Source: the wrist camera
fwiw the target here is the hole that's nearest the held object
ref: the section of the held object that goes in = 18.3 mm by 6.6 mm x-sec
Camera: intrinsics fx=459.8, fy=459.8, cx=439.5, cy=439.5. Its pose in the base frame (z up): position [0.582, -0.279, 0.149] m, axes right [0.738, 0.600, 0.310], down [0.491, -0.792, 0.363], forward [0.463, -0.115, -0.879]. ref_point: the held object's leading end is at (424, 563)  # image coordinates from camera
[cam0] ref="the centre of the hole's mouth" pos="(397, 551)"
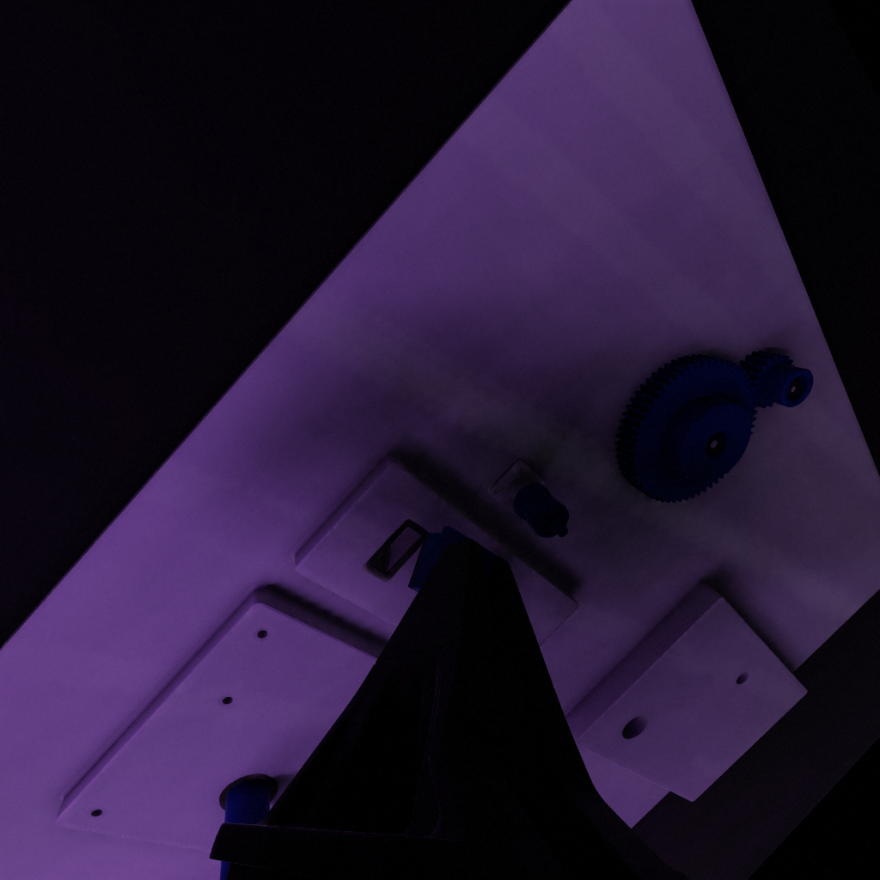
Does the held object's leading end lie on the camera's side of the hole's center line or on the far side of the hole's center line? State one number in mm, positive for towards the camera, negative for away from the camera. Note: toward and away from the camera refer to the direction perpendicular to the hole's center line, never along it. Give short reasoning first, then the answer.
Leading end at (424, 563), hole at (397, 551)
Gap along the axis ≈ 15.7 mm
Pushed straight in, it lands at (411, 536)
Its miss has a component of 6.7 px towards the camera
Scale that way ≈ 2.29 px/mm
Offset = 6.7 / 2.29 = 2.9 mm
Final answer: 2.9

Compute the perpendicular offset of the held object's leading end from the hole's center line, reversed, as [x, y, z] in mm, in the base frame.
[-1.3, -7.3, 0.0]

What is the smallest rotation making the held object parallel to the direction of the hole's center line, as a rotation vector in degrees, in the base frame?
[38, -4, 0]

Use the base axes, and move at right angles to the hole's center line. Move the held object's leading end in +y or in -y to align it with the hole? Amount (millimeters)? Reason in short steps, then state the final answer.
Move right ≈ -6.8 mm, along [0.55, 0.84, 0.00]
Move away from the camera ≈ 2.9 mm, along [0.84, -0.55, 0.00]
y: -6.8 × 0.84 + 2.9 × -0.55 = -7.3 mm
Final answer: -y, 7.3 mm

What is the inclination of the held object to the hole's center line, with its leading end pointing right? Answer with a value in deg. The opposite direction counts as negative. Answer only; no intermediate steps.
-33

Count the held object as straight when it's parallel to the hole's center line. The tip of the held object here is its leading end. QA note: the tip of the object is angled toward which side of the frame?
Left

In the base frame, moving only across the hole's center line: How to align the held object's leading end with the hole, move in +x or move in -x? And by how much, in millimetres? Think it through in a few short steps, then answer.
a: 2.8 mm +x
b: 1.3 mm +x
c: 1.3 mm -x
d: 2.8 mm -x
Move right ≈ -6.8 mm, along [0.55, 0.84, 0.00]
Move away from the camera ≈ 2.9 mm, along [0.84, -0.55, 0.00]
x: -6.8 × 0.55 + 2.9 × 0.84 = -1.3 mm
Final answer: c

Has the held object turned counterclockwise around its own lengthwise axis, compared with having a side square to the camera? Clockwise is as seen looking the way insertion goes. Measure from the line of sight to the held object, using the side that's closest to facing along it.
No

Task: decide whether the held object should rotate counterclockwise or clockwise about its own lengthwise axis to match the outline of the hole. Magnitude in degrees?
Clockwise, 3°

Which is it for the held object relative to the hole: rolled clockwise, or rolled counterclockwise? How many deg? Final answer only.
Counterclockwise, 3°

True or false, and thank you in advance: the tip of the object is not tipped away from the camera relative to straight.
False

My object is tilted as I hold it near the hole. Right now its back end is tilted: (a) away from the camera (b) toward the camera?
b

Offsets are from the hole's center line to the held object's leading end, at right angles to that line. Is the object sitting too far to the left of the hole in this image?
No

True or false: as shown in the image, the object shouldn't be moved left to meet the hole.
False
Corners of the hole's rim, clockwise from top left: (408, 526), (422, 536), (386, 575), (370, 565)
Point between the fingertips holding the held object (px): (472, 553)
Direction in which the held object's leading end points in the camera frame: [-0.66, 0.17, 0.73]
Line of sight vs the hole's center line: 37°
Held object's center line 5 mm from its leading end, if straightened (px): (428, 572)
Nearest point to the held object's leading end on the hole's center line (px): (408, 578)
